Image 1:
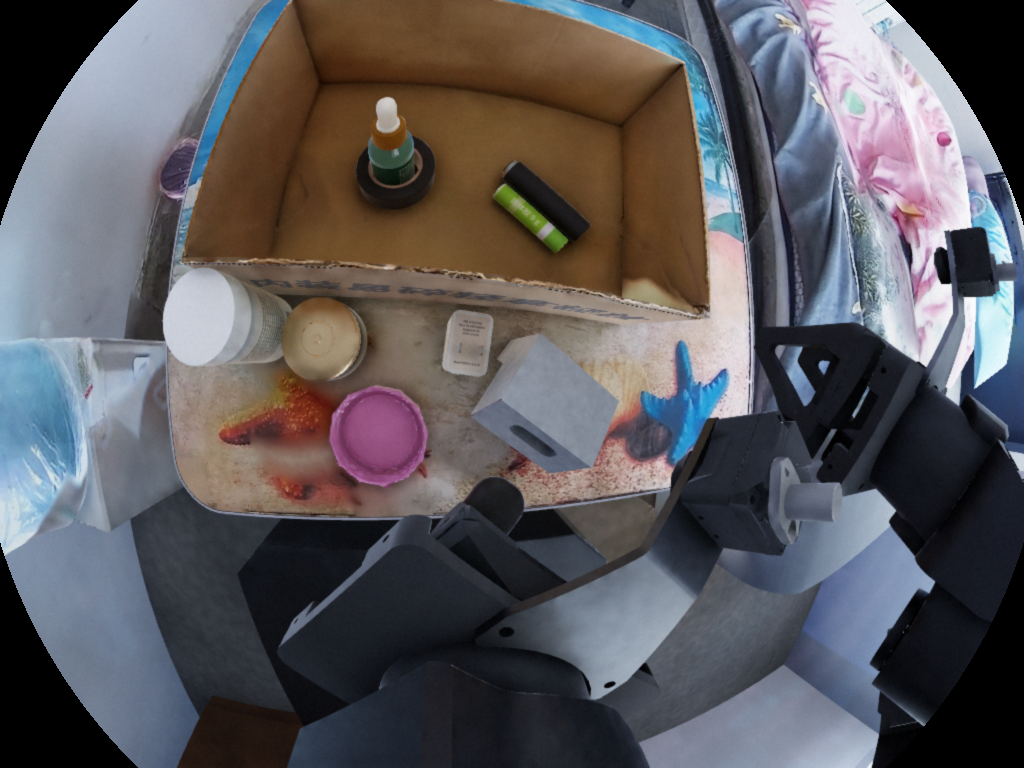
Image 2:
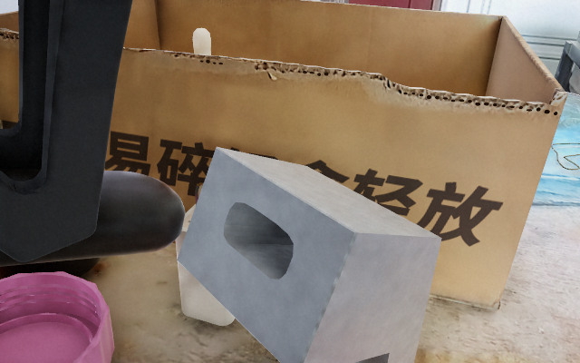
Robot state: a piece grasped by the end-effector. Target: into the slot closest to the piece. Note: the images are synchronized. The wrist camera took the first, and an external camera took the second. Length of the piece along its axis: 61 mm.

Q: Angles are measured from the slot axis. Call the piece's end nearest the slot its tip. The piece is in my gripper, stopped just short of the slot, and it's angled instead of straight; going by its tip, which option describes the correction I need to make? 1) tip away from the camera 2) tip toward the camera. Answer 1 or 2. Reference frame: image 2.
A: 1
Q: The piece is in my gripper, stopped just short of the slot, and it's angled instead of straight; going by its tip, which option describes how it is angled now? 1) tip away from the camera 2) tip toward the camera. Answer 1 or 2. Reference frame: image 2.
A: 2
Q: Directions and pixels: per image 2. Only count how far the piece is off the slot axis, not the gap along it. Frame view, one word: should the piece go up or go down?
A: down
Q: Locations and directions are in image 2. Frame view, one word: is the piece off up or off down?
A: up
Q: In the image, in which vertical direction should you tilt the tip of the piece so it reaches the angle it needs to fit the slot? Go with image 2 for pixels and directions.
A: Down
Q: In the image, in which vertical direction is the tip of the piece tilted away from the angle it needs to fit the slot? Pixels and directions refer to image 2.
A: Up
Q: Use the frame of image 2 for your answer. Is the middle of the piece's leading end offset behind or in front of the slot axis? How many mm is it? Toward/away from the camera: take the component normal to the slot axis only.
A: In front, 0.3 mm
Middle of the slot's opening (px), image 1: (533, 441)
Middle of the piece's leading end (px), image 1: (511, 483)
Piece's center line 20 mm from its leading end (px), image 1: (488, 514)
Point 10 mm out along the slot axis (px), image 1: (525, 456)
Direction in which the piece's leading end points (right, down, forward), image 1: [0.58, -0.73, 0.37]
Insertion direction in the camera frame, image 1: [0.45, -0.75, 0.49]
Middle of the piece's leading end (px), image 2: (175, 207)
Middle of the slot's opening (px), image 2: (256, 238)
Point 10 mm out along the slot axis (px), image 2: (230, 237)
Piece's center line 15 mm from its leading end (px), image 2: (116, 209)
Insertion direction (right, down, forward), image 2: [0.67, 0.11, 0.73]
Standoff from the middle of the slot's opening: 29.6 mm
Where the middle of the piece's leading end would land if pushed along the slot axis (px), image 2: (258, 214)
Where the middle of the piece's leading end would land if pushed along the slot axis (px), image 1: (535, 437)
